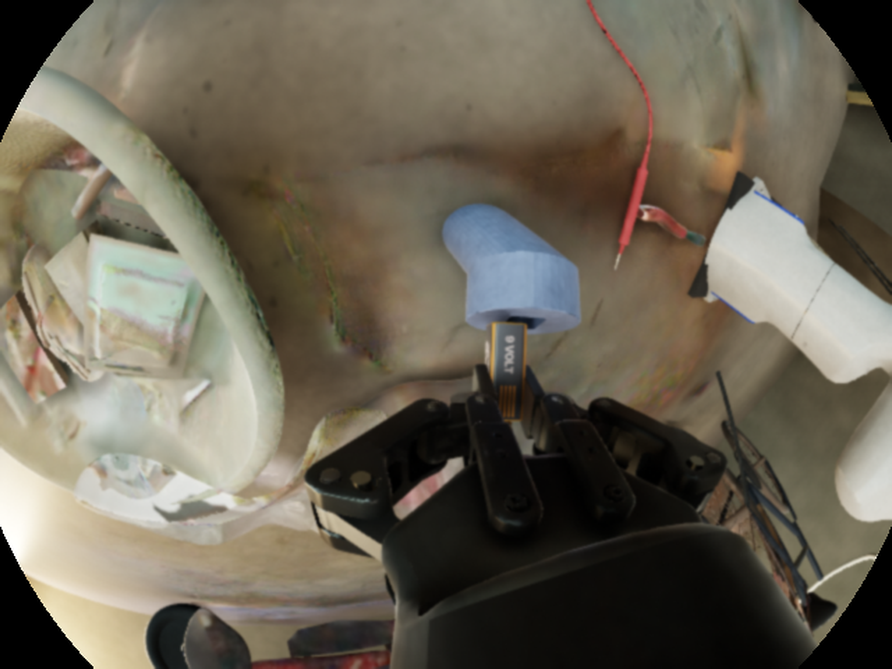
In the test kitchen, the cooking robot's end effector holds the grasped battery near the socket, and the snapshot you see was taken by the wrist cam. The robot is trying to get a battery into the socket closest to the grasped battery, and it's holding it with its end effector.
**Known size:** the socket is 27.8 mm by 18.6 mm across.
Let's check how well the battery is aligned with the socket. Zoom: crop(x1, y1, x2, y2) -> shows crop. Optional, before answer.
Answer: crop(400, 280, 600, 480)
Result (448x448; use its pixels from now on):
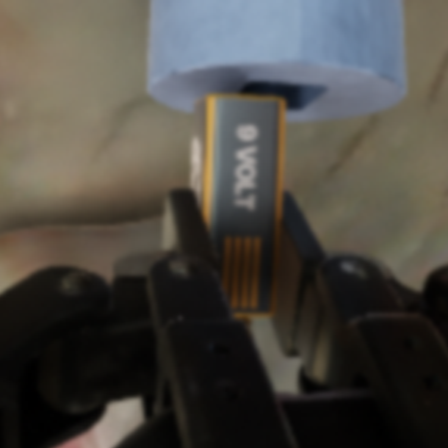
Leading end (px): (237, 99)
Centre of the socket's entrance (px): (276, 97)
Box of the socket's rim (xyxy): [226, 80, 332, 111]
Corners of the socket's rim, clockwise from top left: (248, 80), (332, 86), (299, 111), (226, 106)
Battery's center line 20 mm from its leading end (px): (233, 191)
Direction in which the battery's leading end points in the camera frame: [0.04, -1.00, 0.04]
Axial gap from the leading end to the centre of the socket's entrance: 2.9 mm
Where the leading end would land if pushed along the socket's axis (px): (237, 86)
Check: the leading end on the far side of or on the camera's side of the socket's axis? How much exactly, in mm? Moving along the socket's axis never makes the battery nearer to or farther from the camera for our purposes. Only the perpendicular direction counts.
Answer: Hard to tell from this view: probably between 20.0 mm to the camera's side and 6.0 mm to the camera's side. A closer look or another angle would help.
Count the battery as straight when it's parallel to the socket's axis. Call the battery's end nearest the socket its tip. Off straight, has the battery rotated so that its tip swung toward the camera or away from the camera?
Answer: Toward the camera
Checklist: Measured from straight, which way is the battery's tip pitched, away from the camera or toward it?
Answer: The tip is pitched 8° toward the camera.
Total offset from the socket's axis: 13.1 mm
